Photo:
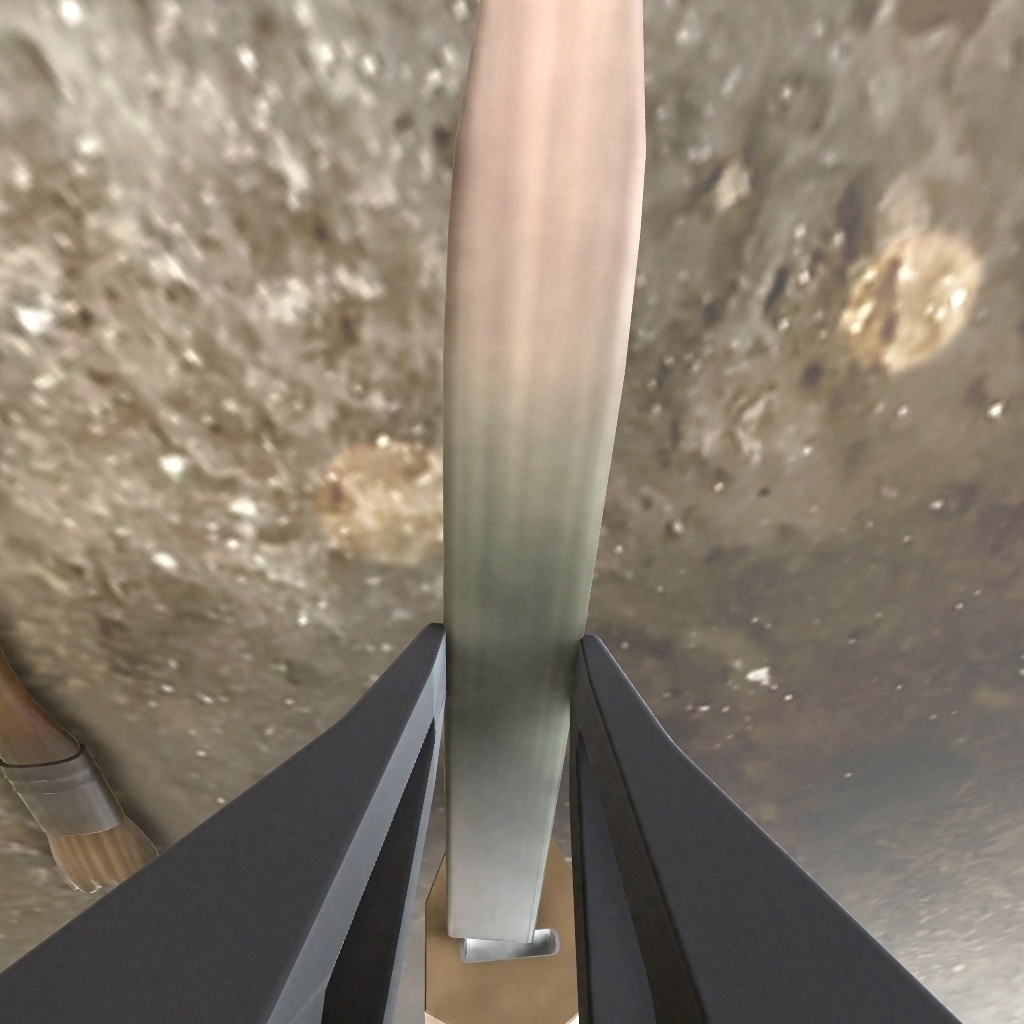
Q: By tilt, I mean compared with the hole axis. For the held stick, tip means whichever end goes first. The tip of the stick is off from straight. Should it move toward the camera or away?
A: toward
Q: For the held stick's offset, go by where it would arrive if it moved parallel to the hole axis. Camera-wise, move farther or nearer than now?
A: Nearer
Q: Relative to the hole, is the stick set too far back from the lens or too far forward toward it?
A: Too far back from the lens, 2 mm.
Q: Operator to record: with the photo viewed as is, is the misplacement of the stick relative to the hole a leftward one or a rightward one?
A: Leftward
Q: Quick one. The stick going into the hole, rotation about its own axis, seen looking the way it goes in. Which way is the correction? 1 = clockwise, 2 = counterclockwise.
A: 2
